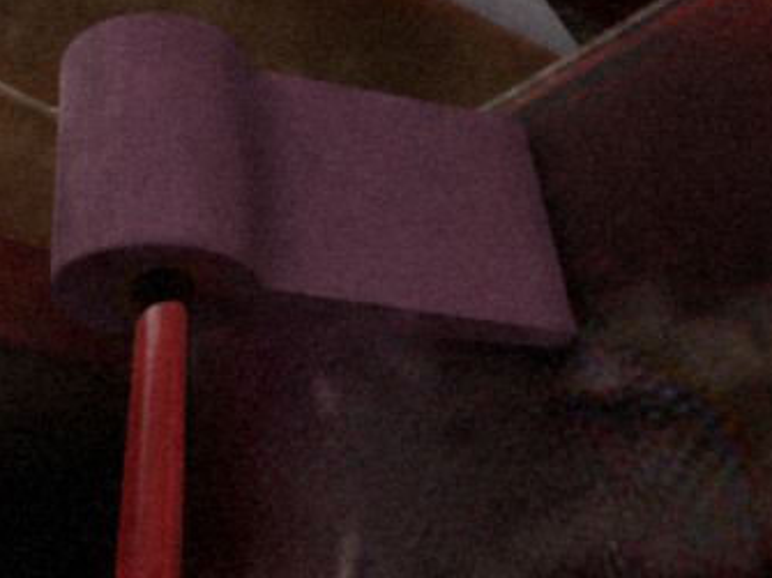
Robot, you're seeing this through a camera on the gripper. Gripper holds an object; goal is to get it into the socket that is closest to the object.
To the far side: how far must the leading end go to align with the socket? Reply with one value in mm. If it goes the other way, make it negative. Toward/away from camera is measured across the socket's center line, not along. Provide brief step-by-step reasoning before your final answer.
Leading end at (160, 321), socket at (156, 294)
Gap along the axis ≈ 9.5 mm
Pushed straight in, it lands at (159, 262)
Its miss has a component of 31.4 px to the near side
Scale that way ≈ 2.92 px/mm
Offset = 31.4 / 2.92 = 10.8 mm
Answer: 10.8
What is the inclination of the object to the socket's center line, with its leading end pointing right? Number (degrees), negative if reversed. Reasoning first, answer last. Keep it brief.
Leading end at (160, 321)
30 mm back along its center line: (150, 527)
If it were straight, that would be at (163, 539)
The difference has a component of 12.6 px left
At about 7.81 px/mm, that's 12.6 / 7.81 = 1.6 mm
Its rear end leans asin(1.6 / 30) = 3° that way, so its leading end points right
Answer: 3
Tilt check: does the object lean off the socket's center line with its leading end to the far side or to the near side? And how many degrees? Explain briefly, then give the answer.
If it were straight, the object would be seen about 66° from end-on
It's seen about 58° from end-on
Its rear end leans 66 - 58 = 8° to the near side, so its leading end points to the far side
Answer: far side, 8°
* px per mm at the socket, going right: 6.3
